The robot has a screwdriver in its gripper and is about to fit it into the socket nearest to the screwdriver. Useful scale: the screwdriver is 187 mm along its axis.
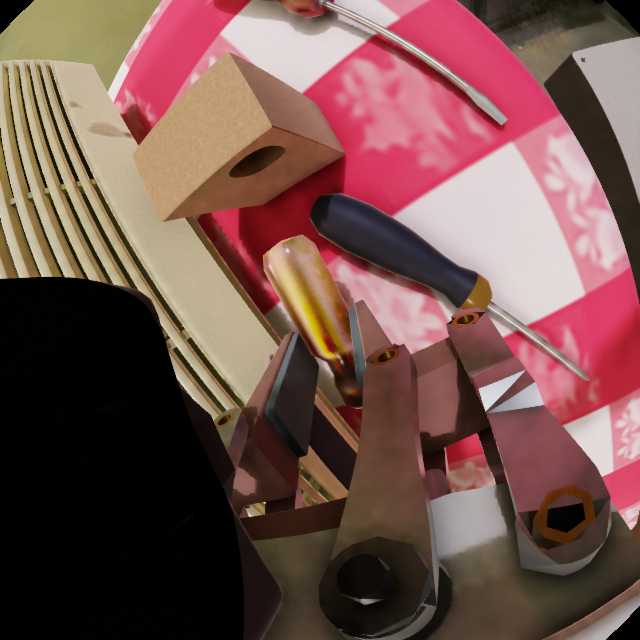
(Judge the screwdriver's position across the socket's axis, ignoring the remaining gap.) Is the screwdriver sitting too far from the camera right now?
Yes
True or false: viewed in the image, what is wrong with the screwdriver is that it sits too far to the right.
False
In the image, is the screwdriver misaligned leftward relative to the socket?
Yes
